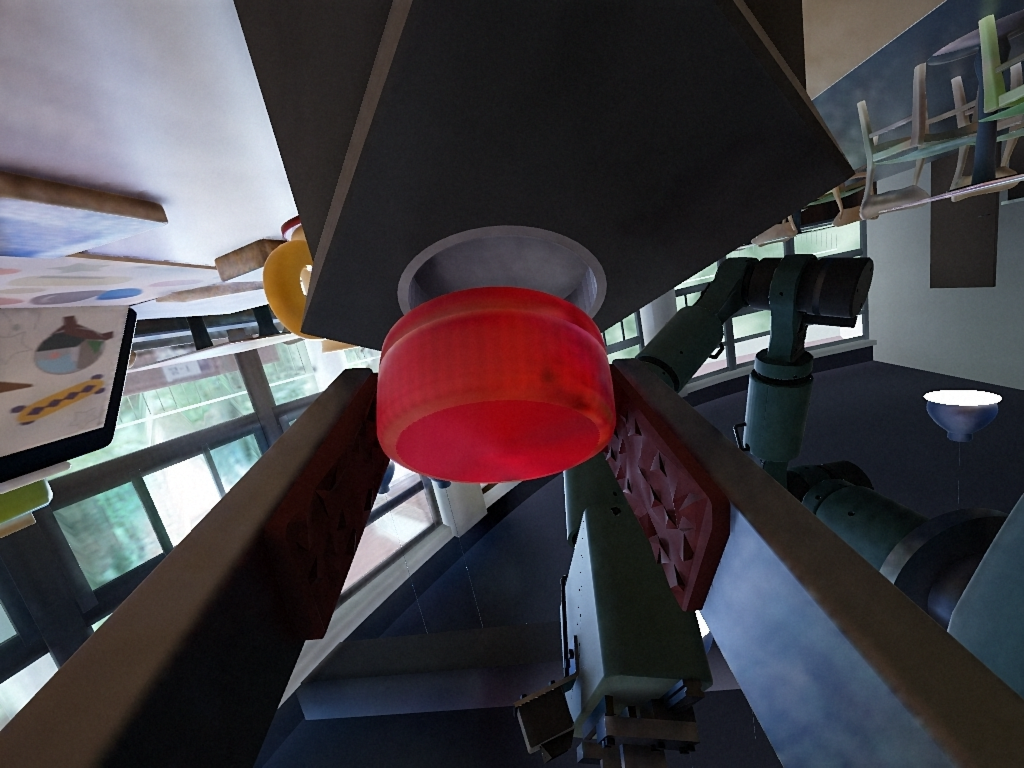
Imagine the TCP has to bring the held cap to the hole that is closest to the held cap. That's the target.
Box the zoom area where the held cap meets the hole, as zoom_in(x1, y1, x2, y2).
zoom_in(240, 0, 750, 510)
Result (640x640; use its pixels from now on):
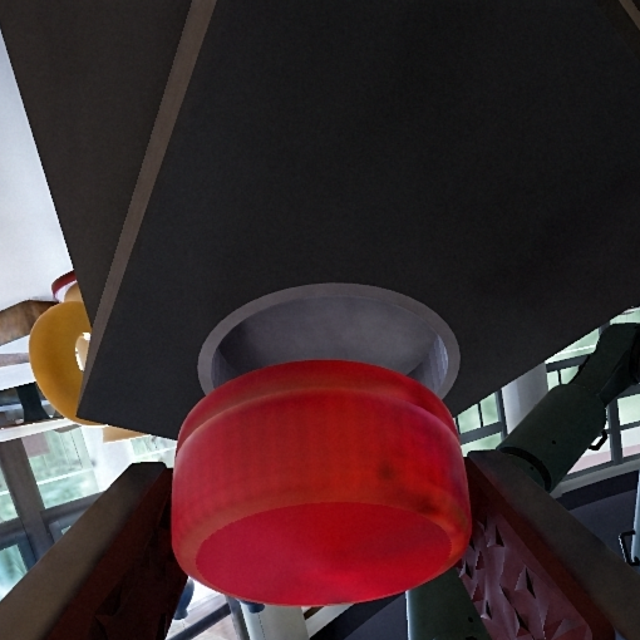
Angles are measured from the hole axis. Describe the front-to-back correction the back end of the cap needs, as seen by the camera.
Leaning away from the camera
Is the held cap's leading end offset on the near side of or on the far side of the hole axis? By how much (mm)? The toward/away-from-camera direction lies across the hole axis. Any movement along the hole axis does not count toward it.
8.3 mm to the near side
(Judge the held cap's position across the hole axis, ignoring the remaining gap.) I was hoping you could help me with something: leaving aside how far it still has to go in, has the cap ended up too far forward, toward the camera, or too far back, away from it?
forward
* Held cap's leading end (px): (319, 458)
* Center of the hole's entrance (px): (330, 382)
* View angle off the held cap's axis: 55 degrees
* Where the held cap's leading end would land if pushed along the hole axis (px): (314, 354)
